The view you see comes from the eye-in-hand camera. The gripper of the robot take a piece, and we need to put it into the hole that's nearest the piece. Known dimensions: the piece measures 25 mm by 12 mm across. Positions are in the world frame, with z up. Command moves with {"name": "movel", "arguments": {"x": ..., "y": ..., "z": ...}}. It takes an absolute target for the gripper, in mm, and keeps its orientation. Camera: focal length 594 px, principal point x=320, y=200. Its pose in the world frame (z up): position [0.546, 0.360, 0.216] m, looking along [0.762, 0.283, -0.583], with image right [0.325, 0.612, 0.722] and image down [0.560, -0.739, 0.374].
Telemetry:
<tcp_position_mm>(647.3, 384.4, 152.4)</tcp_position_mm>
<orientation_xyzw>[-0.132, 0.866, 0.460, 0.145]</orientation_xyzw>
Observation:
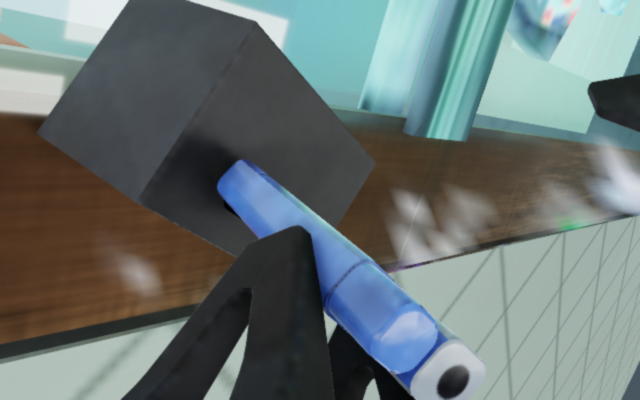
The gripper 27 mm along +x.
{"name": "movel", "arguments": {"x": 674.3, "y": 384.4, "z": 152.4}}

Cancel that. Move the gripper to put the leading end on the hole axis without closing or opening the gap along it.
{"name": "movel", "arguments": {"x": 661.1, "y": 388.3, "z": 152.4}}
